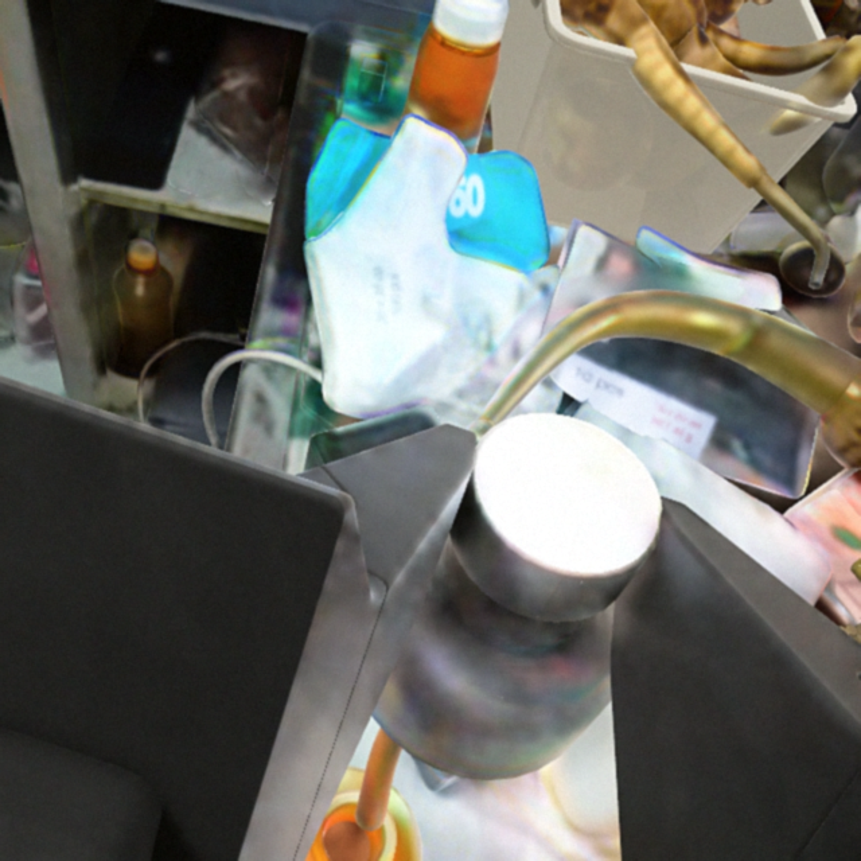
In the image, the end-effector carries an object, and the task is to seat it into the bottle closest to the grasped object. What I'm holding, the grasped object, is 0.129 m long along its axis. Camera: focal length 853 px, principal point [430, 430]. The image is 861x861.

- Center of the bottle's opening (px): [354, 836]
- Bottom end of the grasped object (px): [369, 816]
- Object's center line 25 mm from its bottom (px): [389, 779]
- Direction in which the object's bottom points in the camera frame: [-0.22, 0.63, 0.75]

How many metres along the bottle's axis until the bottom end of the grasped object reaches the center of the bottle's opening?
Hard to tell from nearly end-on: roughly 0.006 to 0.030 m. A look from the side would settle it.
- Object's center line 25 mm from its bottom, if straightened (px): [388, 789]
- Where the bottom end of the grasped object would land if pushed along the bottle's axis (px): [361, 826]

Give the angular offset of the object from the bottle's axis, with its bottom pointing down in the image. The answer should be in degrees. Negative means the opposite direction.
+4

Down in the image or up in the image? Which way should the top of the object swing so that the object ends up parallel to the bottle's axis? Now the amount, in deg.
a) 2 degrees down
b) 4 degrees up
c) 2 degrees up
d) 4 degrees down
d

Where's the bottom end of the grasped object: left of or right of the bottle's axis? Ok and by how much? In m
0.002 m right

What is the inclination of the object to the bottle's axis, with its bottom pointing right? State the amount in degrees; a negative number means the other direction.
-1

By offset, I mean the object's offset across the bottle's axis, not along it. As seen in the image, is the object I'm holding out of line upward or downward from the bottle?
upward

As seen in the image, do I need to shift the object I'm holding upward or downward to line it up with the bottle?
downward
